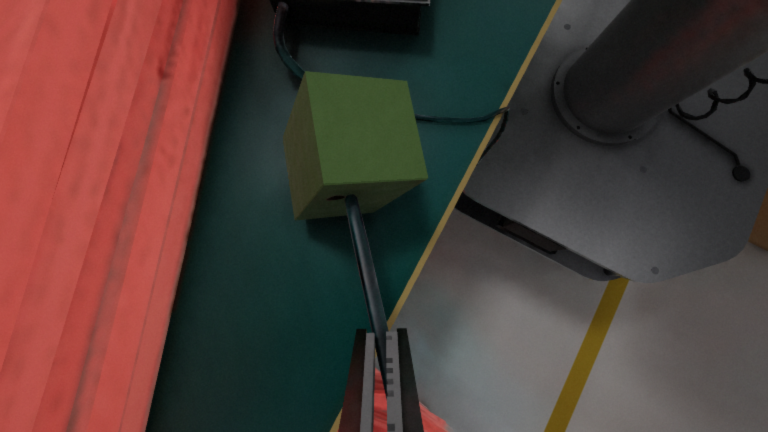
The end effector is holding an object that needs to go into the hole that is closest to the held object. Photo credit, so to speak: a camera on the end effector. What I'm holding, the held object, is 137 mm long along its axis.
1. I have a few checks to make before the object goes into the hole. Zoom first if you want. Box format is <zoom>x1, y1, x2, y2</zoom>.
<zoom>290, 150, 400, 260</zoom>
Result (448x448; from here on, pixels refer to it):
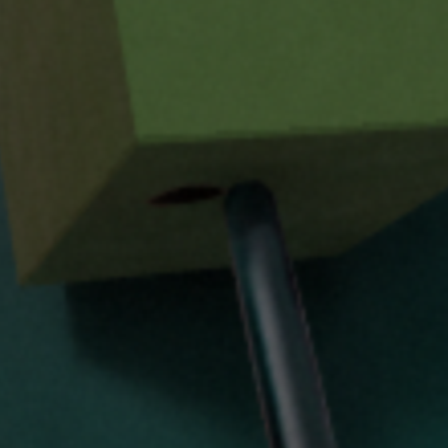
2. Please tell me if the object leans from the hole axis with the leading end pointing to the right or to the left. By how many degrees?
Left, 2 degrees
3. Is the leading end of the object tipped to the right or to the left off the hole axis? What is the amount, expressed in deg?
Left, 2 degrees
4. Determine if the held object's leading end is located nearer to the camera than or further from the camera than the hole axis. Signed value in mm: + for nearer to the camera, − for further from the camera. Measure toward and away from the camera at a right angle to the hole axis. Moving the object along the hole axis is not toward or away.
2.3
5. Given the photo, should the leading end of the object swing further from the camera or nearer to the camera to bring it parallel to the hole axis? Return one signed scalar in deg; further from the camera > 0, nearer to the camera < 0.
-4
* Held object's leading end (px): (245, 186)
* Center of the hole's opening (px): (186, 196)
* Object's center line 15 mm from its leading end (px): (276, 326)
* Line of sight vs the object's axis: 72 degrees
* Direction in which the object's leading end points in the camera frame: [-0.23, -0.95, 0.23]
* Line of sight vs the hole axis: 76 degrees
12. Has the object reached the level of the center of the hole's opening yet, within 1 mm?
Yes
